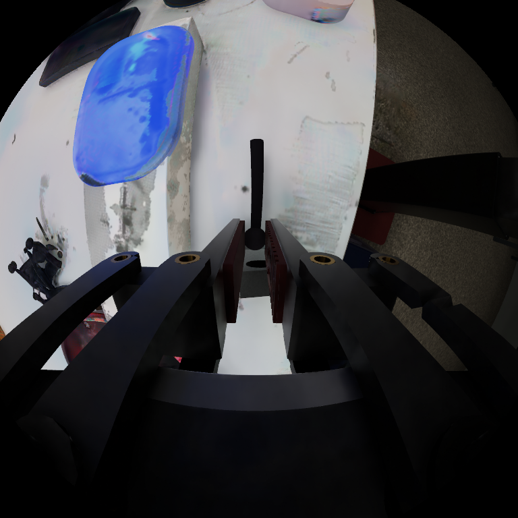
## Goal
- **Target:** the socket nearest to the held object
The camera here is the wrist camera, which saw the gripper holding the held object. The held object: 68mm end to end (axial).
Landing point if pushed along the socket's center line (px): (255, 264)
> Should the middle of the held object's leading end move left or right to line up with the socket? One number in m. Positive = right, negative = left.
+0.003
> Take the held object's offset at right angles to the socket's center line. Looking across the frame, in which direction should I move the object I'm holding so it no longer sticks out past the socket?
To the right.
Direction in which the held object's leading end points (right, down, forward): [-0.01, 0.95, 0.31]
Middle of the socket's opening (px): (260, 263)
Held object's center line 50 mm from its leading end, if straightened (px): (253, 168)
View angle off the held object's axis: 75 deg
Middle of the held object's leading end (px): (255, 250)
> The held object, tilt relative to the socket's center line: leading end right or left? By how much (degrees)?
Left, 1 deg
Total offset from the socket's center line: 0.004 m
